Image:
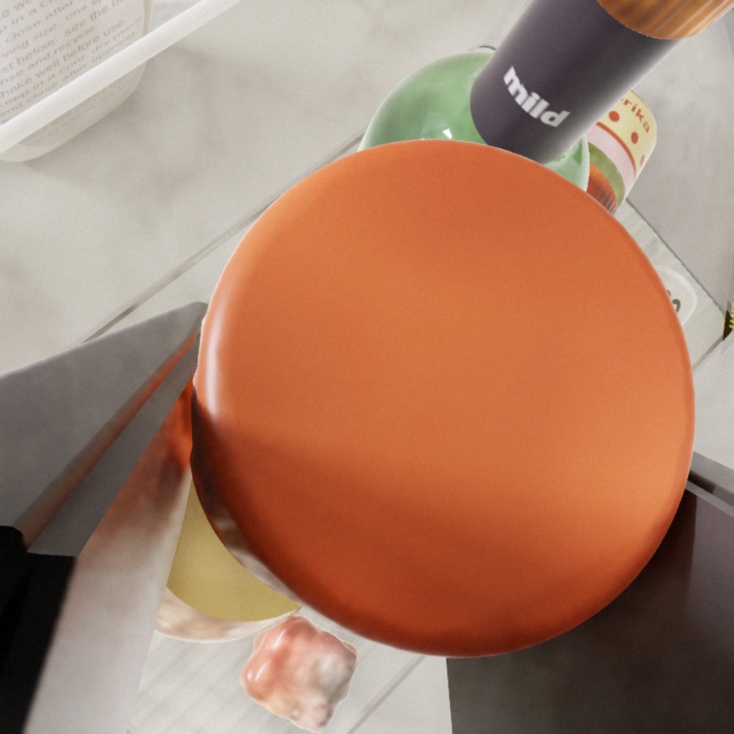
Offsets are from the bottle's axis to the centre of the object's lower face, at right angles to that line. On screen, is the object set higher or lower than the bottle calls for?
higher
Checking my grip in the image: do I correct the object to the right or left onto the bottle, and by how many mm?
Left, 5.8 mm
